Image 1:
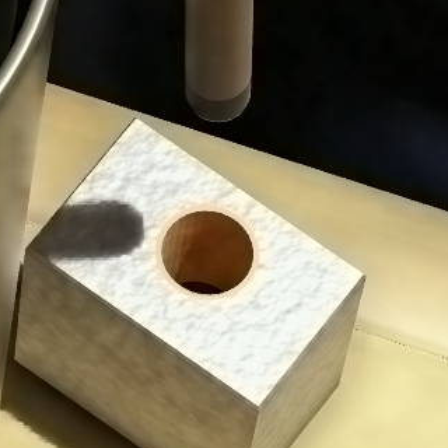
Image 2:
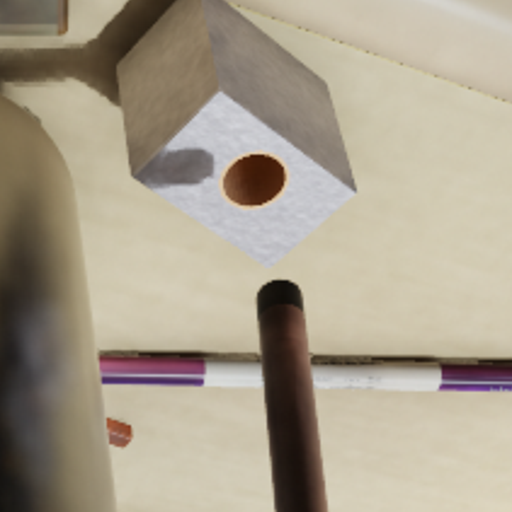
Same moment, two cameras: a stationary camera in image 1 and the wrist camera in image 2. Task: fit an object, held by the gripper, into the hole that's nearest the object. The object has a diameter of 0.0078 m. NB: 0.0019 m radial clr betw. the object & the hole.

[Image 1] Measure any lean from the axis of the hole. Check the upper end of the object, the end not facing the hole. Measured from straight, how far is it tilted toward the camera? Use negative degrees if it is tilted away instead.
2°
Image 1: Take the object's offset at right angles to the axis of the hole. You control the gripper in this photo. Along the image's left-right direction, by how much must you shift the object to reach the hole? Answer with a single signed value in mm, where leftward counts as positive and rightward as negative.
-2.0 mm
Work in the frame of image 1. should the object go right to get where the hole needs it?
yes
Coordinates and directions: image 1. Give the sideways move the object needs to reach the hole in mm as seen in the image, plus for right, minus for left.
+2.0 mm
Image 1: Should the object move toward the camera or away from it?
toward
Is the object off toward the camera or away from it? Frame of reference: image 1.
away
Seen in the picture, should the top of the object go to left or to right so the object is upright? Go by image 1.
right
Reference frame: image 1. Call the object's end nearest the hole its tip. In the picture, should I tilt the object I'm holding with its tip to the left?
Yes
